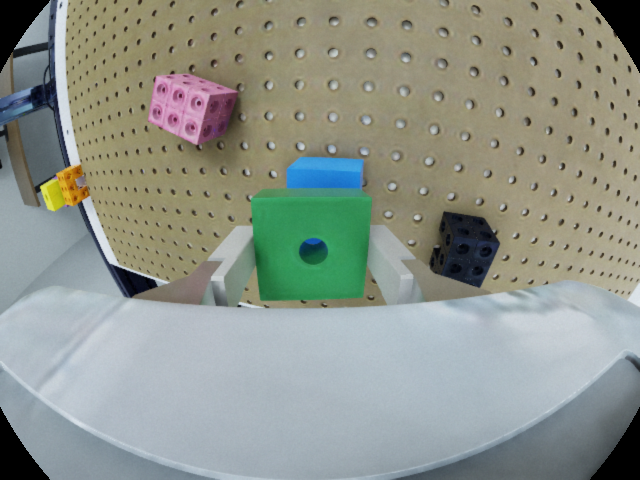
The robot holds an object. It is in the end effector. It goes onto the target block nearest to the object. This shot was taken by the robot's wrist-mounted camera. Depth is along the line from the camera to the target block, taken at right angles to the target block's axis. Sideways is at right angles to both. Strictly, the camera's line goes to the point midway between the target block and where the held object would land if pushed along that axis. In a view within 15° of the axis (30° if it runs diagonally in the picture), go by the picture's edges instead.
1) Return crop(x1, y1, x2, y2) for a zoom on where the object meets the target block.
crop(220, 110, 400, 290)
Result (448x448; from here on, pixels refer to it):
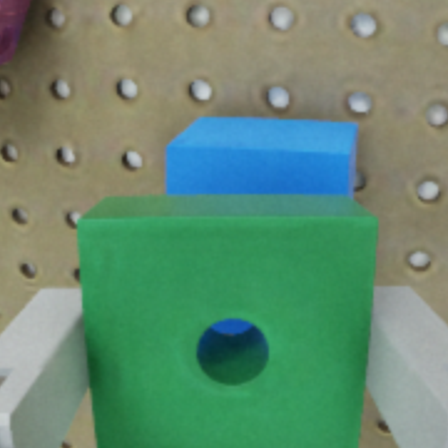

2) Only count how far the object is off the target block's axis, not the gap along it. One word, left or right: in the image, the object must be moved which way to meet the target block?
left

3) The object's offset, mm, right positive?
1.9 mm

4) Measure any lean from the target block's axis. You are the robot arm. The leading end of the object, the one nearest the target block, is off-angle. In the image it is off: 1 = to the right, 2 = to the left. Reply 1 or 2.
2

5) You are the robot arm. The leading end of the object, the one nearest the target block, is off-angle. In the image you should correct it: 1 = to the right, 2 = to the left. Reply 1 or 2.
1

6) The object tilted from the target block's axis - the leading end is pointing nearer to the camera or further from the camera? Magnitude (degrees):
further, 19 degrees

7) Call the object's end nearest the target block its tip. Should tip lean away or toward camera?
toward

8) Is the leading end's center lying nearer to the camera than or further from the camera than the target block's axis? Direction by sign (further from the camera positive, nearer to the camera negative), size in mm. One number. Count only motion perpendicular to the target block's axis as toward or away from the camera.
4.3

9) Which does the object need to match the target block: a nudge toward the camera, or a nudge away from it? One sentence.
It needs a nudge toward the camera.

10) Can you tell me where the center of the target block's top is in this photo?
(248, 250)

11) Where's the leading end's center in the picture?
(226, 310)

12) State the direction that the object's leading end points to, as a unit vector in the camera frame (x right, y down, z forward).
[-0.04, -0.34, 0.94]

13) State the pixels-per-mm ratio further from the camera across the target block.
3.0

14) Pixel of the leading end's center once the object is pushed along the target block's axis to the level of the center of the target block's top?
(248, 264)

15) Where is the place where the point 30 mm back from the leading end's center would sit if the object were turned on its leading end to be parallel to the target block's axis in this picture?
(192, 381)

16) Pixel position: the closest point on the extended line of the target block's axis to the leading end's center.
(226, 294)

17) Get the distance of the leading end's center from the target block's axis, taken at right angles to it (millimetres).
4.7 mm
